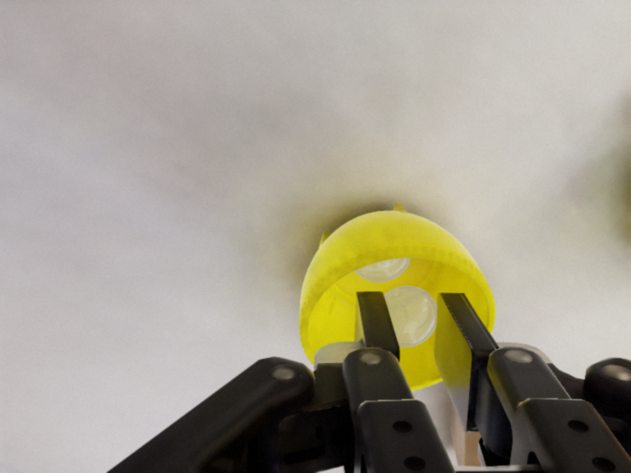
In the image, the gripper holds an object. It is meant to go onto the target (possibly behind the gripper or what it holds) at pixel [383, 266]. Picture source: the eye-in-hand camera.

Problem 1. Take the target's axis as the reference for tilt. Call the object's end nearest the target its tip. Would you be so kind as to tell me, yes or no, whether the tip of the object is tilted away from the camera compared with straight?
Yes
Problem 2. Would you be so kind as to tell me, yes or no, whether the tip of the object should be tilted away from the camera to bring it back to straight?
No
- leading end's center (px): [404, 312]
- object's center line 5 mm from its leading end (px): [406, 322]
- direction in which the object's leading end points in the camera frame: [-0.02, -0.45, 0.89]
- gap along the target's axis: 23 mm
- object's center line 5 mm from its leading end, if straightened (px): [407, 324]
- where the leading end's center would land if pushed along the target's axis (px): [391, 264]
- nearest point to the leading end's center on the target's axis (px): [394, 314]
